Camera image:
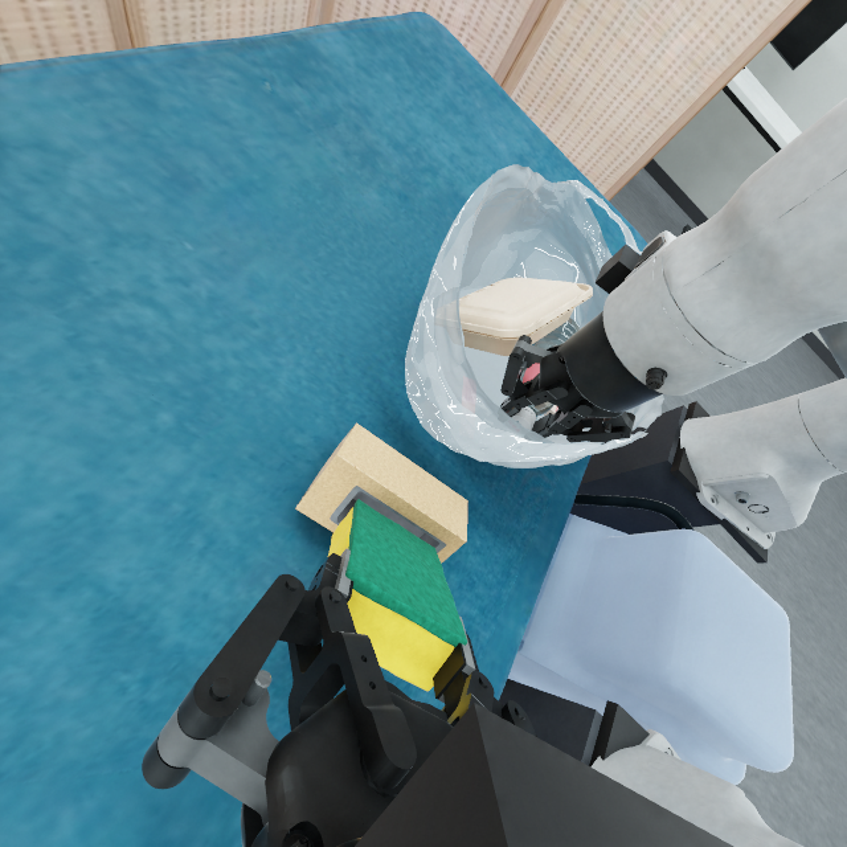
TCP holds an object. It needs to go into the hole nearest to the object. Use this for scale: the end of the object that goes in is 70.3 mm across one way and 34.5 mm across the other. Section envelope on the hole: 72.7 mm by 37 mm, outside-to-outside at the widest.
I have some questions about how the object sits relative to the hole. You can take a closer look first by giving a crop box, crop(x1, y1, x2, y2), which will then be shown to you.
crop(160, 420, 470, 730)
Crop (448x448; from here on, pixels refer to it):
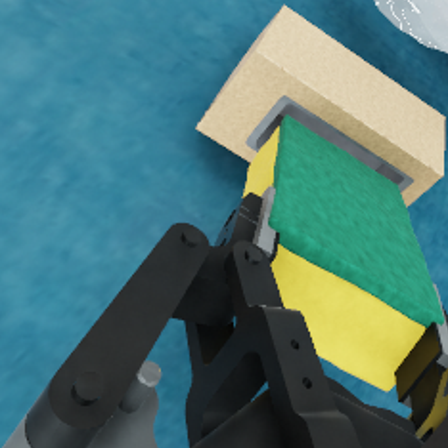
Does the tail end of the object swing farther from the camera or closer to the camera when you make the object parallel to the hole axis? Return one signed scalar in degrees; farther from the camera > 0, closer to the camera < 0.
21
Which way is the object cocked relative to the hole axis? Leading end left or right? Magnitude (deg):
Left, 9 degrees
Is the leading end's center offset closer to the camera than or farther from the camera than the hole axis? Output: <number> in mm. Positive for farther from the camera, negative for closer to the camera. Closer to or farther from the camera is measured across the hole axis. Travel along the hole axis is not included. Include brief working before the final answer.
Leading end at [324, 175], hole at [328, 161]
Gap along the axis ≈ 8.5 mm
Pushed straight in, it lands at [327, 164]
Its miss has a component of 2.3 px farther from the camera
Scale that way ≈ 1.45 px/mm
Offset = 2.3 / 1.45 = 1.6 mm
=> 1.6
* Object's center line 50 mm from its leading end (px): [327, 230]
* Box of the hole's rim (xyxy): [251, 101, 405, 216]
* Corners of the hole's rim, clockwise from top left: [289, 101], [405, 178], [364, 216], [251, 145]
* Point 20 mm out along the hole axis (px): [320, 190]
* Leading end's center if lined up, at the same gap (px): [325, 173]
